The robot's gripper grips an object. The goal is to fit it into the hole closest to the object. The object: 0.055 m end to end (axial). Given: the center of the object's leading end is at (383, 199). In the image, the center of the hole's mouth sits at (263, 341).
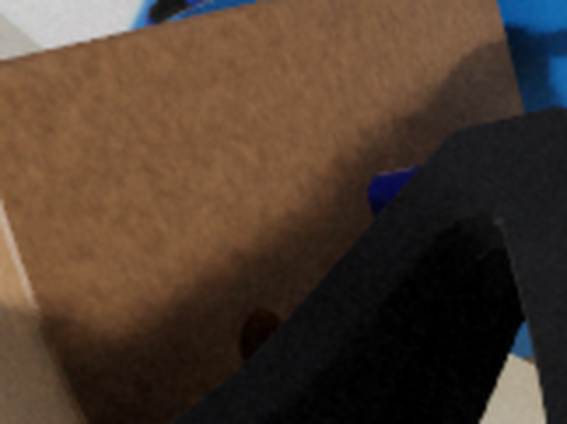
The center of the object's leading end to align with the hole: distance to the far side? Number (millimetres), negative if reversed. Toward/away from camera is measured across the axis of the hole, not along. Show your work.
Leading end at (383, 199), hole at (263, 341)
Gap along the axis ≈ 14.2 mm
Pushed straight in, it lands at (291, 205)
Its miss has a component of 29.4 px to the far side
Scale that way ≈ 5.7 px/mm
Offset = 29.4 / 5.7 = 5.2 mm
So: -5.2

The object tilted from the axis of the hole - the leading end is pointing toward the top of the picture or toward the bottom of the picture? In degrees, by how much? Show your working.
Leading end at (383, 199)
10 mm back along its center line: (460, 187)
If it were straight, that would be at (458, 193)
The difference has a component of 6.5 px toward the top of the picture
At about 9.16 px/mm, that's 6.5 / 9.16 = 0.7 mm
Its tail end leans asin(0.7 / 10) = 4° that way, so its leading end points toward the bottom of the picture
So: down, 4 degrees
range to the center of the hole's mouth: 9.6 cm
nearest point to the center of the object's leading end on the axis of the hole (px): (359, 350)
